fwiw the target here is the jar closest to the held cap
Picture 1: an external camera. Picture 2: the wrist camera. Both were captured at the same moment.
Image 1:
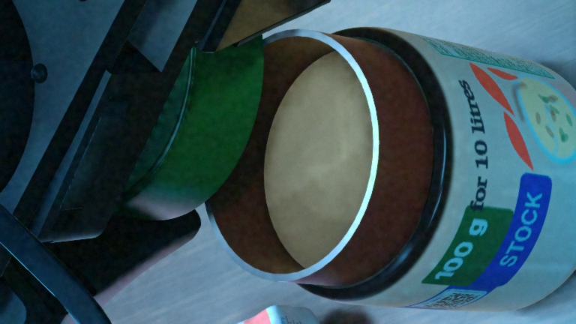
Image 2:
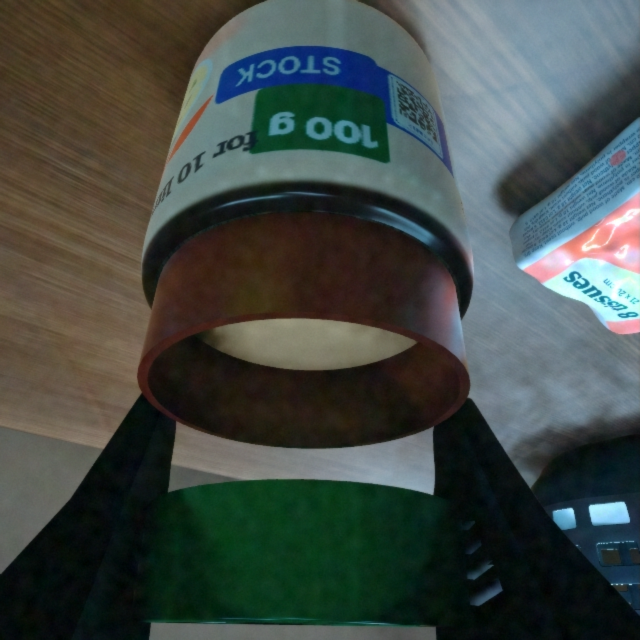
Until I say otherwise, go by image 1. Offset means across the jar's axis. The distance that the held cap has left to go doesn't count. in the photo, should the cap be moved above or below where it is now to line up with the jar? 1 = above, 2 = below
2

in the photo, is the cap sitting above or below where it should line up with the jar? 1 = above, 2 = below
1

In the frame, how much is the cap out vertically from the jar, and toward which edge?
13.2 mm, toward the top edge

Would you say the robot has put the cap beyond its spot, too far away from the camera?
Yes

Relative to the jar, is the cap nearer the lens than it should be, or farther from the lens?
Farther
